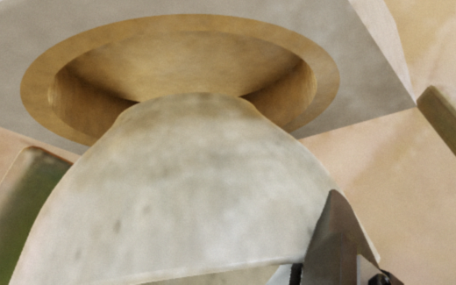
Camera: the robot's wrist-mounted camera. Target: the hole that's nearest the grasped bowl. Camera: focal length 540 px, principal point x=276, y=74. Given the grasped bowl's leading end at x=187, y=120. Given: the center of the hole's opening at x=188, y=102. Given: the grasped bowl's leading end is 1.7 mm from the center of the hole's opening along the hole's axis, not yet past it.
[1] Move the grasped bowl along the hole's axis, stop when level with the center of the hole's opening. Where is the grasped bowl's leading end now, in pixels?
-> x=187, y=116
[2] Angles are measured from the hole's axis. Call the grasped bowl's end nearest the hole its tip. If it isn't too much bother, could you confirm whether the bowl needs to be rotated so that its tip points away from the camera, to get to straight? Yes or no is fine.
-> Yes
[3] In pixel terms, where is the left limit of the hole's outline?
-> x=51, y=108
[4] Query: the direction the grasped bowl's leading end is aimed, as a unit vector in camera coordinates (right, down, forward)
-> [-0.14, -0.90, 0.41]
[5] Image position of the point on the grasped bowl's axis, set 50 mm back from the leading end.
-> x=199, y=268
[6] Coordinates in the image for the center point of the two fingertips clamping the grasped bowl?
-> x=333, y=192
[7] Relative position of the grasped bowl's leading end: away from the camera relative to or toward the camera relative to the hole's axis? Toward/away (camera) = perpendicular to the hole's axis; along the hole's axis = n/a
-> Away
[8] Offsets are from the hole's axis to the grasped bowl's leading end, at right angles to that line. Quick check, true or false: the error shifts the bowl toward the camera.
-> False
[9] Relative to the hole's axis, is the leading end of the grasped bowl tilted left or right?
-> Left
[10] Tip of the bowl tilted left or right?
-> Left
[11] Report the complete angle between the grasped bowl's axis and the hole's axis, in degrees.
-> 4 degrees
